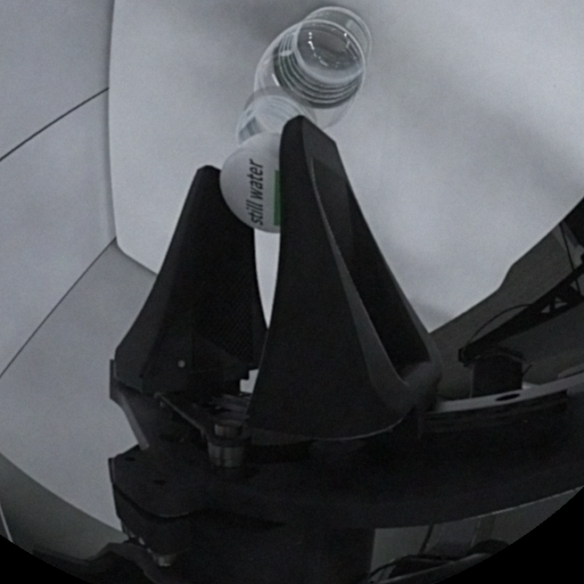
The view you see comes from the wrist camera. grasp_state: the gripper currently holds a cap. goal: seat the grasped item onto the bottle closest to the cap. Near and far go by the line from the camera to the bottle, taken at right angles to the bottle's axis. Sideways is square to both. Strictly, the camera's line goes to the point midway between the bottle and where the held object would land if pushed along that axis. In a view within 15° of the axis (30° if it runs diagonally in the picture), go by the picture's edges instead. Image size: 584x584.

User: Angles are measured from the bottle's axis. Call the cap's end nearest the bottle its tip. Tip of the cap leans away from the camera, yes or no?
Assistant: Yes
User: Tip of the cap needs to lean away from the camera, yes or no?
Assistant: No
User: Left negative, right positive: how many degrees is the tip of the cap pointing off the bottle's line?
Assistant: 7°
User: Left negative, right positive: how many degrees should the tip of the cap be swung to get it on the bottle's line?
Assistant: -7°
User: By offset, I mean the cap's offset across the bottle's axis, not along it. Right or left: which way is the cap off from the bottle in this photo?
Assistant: It's off to the right.
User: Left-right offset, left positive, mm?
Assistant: -9.8 mm
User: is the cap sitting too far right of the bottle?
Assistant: yes
